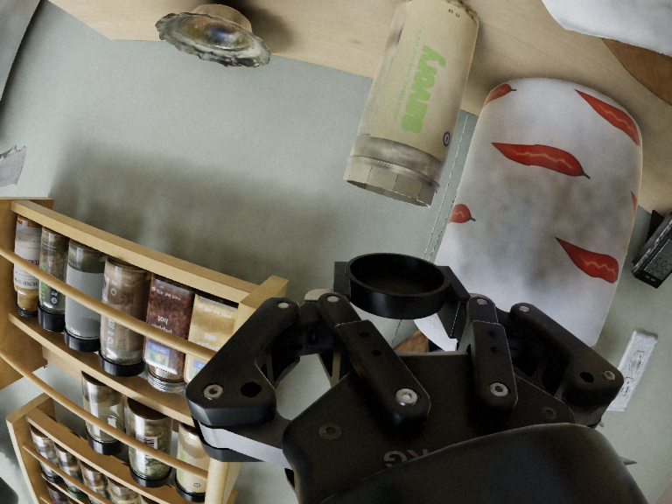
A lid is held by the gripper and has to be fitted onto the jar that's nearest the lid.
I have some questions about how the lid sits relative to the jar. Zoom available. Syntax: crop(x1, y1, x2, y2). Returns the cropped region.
crop(290, 100, 570, 380)
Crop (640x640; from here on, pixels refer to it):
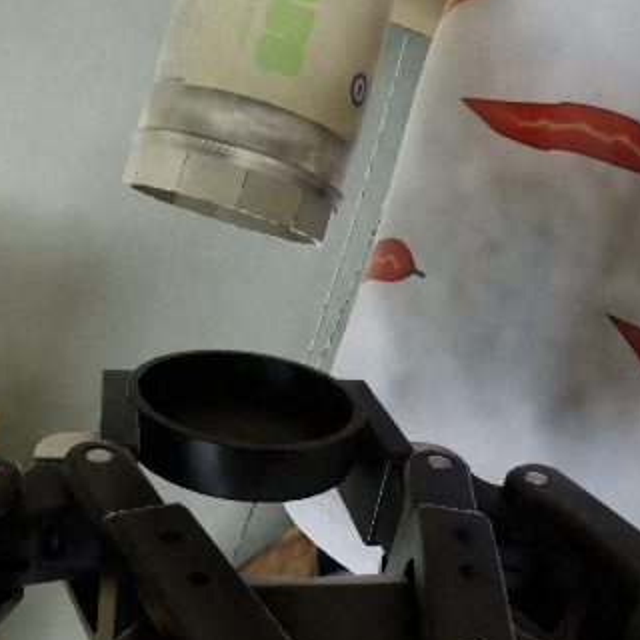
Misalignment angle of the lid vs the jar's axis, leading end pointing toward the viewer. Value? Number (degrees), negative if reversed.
15
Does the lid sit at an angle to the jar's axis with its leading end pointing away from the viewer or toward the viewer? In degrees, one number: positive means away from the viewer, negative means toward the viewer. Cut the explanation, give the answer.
-15
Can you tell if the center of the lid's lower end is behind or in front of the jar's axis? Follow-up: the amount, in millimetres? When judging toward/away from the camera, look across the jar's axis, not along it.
Hard to tell from this view: somewhere between 16.0 mm in front and 3.0 mm behind. A closer look or another angle would help.
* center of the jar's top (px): (223, 214)
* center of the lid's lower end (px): (246, 392)
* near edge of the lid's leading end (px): (242, 447)
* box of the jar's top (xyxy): [123, 181, 323, 247]
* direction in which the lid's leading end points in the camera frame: [0.06, -0.93, -0.35]
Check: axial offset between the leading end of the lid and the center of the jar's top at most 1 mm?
no
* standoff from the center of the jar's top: 33.6 mm
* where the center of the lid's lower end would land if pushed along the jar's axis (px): (296, 237)
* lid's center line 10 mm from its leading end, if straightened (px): (231, 437)
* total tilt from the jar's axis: 18°
